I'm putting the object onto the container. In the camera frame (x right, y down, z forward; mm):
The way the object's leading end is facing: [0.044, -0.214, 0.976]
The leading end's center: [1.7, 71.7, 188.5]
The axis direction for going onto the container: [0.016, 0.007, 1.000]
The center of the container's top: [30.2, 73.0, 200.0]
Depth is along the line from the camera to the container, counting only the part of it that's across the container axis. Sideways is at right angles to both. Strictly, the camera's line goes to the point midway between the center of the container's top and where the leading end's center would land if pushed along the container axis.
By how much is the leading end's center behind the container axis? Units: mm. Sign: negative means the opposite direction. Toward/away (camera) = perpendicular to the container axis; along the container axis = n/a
-6.3
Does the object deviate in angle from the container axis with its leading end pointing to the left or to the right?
Right
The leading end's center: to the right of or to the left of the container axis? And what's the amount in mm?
Left, 27.7 mm
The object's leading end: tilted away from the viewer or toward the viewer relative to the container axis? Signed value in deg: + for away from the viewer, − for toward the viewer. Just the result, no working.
-12
